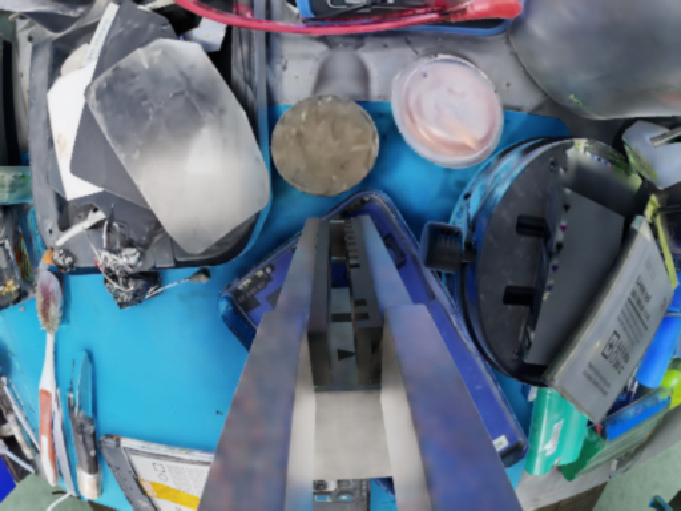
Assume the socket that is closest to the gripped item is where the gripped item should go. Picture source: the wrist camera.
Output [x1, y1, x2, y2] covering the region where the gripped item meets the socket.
[280, 190, 420, 330]
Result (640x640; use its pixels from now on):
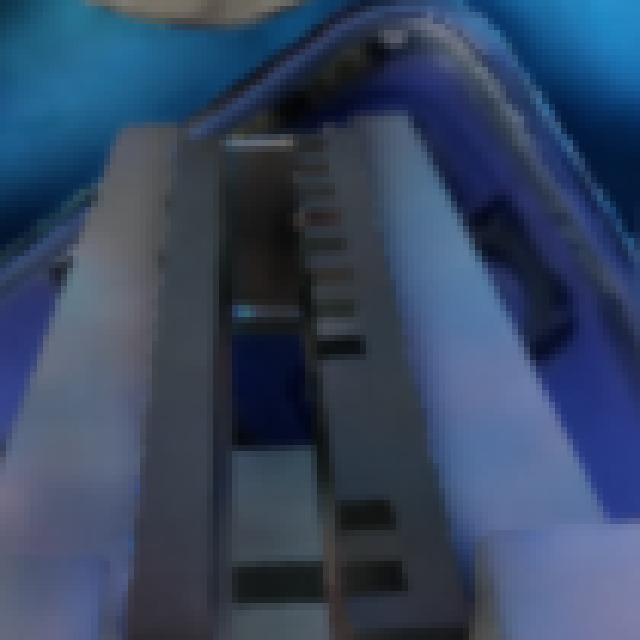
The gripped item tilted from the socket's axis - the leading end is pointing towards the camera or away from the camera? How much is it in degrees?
1° towards
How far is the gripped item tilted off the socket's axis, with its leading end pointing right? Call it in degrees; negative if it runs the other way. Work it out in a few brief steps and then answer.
Leading end at (273,332)
10 mm back along its center line: (268,180)
If it were straight, that would be at (267,180)
The difference has a component of 0.3 px right
At about 15.51 px/mm, that's 0.3 / 15.51 = 0.0 mm
Its rear end leans asin(0.0 / 10) = 0° that way
Final answer: 0
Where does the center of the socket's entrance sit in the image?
(285,582)
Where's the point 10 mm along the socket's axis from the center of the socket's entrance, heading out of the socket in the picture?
(280,442)
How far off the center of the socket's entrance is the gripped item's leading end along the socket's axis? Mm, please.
17.3 mm
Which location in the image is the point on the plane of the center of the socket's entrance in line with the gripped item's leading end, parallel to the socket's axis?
(283,578)
